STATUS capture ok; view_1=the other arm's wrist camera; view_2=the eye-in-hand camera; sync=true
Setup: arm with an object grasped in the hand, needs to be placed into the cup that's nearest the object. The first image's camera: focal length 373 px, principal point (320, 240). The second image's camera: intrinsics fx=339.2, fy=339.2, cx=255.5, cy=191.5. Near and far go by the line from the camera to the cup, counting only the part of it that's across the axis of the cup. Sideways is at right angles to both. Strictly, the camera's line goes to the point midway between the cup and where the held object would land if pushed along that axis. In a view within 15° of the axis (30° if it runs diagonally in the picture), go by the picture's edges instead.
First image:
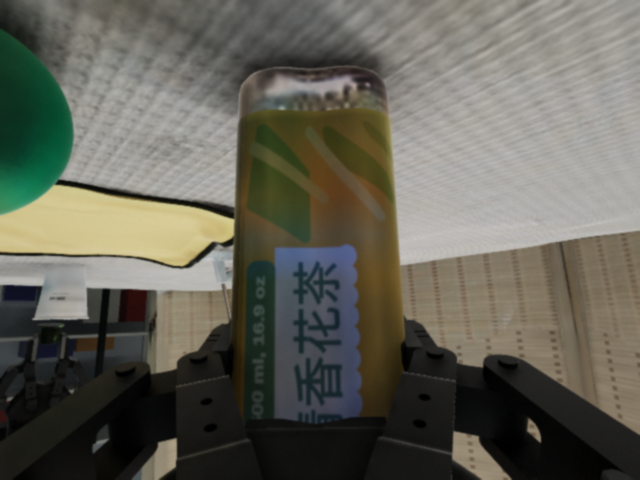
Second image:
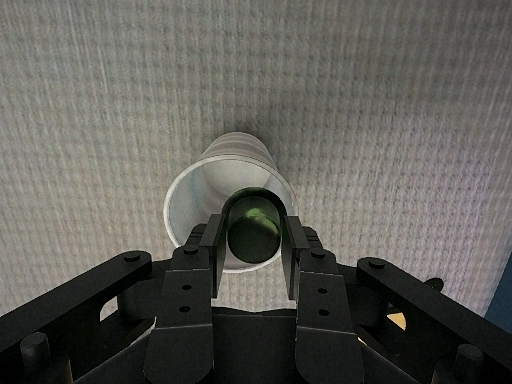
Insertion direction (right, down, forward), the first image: [-0.02, -0.98, 0.20]
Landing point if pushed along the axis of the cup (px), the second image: (253, 211)
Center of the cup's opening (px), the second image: (231, 219)
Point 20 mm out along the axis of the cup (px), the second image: (228, 239)
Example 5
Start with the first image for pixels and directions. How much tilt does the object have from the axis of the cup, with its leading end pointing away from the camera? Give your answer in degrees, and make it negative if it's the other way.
-9.6
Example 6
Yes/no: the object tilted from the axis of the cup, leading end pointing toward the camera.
Yes
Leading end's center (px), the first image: (51, 324)
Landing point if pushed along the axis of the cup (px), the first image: (51, 319)
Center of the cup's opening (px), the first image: (61, 318)
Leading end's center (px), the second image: (254, 218)
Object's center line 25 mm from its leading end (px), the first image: (48, 340)
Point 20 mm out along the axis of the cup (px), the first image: (60, 331)
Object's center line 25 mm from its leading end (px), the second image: (254, 237)
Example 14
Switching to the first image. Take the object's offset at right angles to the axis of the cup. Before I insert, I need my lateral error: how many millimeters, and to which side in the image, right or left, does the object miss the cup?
12.9 mm, left
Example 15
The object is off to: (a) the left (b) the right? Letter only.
a
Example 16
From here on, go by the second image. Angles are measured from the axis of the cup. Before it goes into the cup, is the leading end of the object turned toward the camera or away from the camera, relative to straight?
away
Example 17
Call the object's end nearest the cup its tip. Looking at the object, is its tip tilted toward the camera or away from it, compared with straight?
away
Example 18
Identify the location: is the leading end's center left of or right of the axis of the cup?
Right
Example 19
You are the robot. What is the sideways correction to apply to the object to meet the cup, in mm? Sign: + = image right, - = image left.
-12.1 mm
